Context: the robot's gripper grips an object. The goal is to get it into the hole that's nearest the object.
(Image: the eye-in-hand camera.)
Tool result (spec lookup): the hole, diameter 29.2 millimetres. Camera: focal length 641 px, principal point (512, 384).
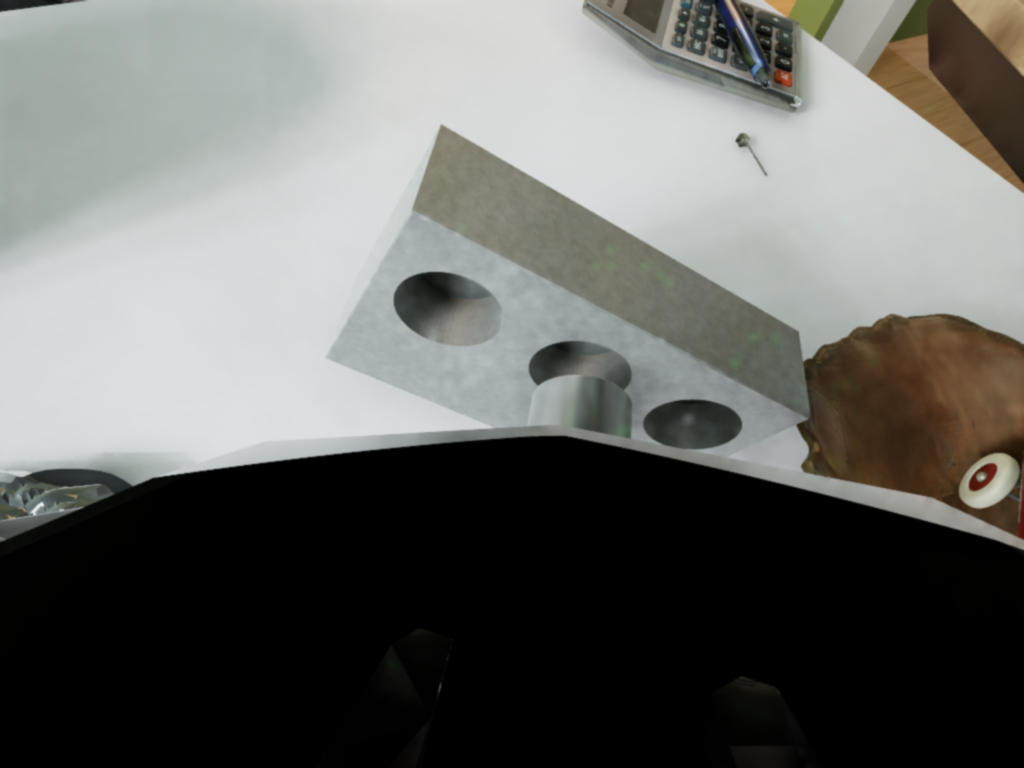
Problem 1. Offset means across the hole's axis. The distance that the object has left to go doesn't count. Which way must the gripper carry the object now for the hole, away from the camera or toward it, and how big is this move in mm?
Away from the camera, 4.4 mm.

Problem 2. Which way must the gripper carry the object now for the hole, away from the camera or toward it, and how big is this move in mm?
Away from the camera, 4.4 mm.

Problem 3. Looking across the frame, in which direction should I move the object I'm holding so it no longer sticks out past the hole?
To the left.

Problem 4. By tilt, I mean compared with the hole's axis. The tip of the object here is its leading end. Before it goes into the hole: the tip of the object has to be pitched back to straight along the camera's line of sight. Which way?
Away from the lens

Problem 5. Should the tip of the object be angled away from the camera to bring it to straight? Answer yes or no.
yes
